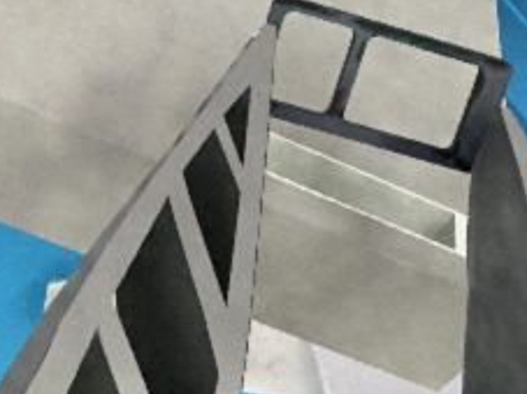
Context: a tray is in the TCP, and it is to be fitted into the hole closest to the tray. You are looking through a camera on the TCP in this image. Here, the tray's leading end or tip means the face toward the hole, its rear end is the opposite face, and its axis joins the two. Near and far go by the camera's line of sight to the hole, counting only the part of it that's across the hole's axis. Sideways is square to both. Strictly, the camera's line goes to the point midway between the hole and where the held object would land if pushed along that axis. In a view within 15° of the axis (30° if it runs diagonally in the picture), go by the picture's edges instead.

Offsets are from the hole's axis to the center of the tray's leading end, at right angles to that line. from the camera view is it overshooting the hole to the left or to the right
to the left
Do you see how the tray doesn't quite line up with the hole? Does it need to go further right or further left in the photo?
It needs to go further right.
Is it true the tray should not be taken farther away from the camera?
No
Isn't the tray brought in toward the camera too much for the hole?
Yes
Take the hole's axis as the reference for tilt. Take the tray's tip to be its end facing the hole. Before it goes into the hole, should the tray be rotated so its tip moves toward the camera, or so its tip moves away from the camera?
It should be rotated so its tip moves away from the camera.
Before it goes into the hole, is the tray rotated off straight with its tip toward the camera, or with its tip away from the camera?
It's rotated with its tip toward the camera.
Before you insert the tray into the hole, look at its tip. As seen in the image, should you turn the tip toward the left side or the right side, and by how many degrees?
The left side, 18.3 degrees
